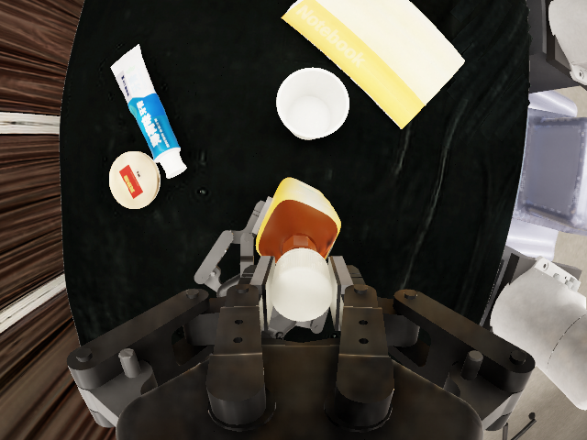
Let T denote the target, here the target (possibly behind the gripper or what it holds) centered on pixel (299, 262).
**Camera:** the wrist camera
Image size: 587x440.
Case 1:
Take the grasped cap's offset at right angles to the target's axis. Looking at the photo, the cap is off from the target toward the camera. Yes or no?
Yes

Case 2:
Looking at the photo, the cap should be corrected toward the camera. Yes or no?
No

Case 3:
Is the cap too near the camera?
Yes
